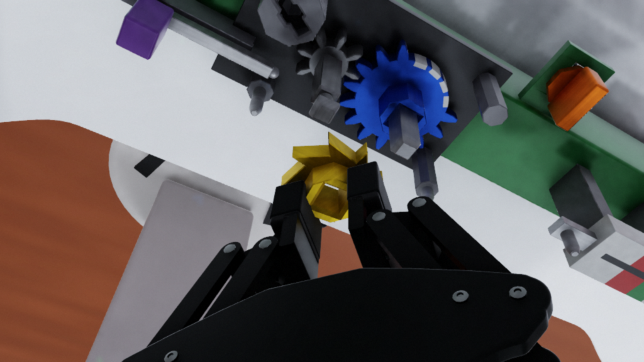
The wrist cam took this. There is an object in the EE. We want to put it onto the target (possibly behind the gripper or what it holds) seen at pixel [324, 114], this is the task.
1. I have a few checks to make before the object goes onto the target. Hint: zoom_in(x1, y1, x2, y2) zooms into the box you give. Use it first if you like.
zoom_in(260, 90, 420, 250)
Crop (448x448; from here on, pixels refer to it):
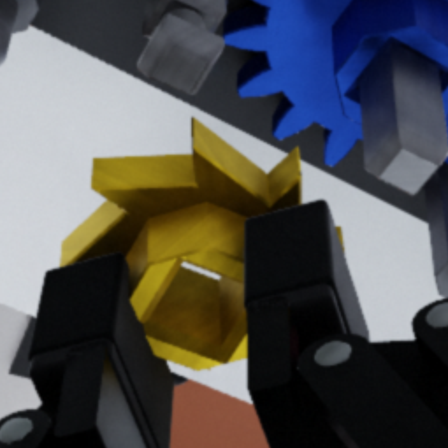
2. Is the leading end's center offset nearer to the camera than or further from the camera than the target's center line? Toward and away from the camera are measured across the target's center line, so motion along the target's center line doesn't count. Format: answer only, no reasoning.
Further
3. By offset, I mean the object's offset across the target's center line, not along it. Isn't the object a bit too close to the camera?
No
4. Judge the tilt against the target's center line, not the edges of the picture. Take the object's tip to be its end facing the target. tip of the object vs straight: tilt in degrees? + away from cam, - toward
+2°
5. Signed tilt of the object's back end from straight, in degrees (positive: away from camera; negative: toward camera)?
-2°
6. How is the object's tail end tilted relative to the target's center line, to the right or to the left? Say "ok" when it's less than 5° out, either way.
ok
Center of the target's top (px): (179, 69)
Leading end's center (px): (201, 232)
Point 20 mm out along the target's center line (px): (170, 168)
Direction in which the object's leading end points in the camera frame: [0.00, -0.61, 0.79]
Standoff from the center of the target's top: 19 mm
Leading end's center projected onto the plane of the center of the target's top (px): (207, 134)
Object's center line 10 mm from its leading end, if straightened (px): (197, 290)
